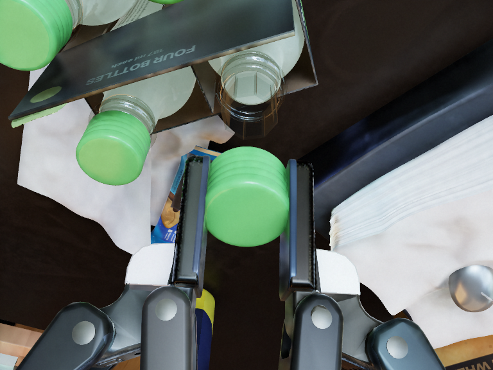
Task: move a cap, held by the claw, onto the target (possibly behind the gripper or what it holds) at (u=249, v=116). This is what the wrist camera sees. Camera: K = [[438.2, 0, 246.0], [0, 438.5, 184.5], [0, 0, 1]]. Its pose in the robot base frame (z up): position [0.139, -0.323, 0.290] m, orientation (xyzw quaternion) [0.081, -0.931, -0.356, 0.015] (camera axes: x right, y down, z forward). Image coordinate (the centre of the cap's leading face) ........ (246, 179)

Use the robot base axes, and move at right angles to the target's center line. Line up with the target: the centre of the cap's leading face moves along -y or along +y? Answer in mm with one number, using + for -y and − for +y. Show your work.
Move right ≈ -0.1 mm, along [-0.99, -0.13, 0.00]
Move farther from the camera ≈ -4.5 mm, along [-0.13, 0.99, 0.00]
y: -0.1 × -0.13 + -4.5 × 0.99 = -4.4 mm
Answer: +4.4
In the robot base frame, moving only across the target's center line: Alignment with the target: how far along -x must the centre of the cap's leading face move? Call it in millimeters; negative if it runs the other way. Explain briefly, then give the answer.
Move right ≈ -0.1 mm, along [-0.99, -0.13, 0.00]
Move farther from the camera ≈ -4.5 mm, along [-0.13, 0.99, 0.00]
x: -0.1 × -0.99 + -4.5 × -0.13 = 0.7 mm
Answer: -0.7
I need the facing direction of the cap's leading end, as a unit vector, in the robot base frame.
[0.01, 0.06, -1.00]
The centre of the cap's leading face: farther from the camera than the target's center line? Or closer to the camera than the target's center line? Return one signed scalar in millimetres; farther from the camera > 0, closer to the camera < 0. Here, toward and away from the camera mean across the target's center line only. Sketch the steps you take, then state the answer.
Leading end at (246, 179), target at (249, 116)
Gap along the axis ≈ 28.1 mm
Pushed straight on, it lands at (249, 127)
Its miss has a component of 10.8 px farther from the camera
Scale that way ≈ 2.37 px/mm
Offset = 10.8 / 2.37 = 4.6 mm
Answer: +4.6
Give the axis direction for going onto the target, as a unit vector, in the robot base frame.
[0.00, 0.00, -1.00]
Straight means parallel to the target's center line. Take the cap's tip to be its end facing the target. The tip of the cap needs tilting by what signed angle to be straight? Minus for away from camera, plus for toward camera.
+3°
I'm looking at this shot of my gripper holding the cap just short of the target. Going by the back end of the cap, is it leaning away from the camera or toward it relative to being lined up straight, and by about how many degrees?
Toward the camera, 3°
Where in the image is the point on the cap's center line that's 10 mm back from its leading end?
(246, 200)
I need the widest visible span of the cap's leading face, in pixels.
82
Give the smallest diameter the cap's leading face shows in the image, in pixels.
65
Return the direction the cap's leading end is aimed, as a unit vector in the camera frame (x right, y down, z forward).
[0.01, -0.62, 0.78]
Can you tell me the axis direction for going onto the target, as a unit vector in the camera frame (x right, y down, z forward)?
[0.03, -0.67, 0.75]
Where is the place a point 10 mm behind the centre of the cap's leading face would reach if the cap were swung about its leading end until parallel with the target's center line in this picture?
(245, 201)
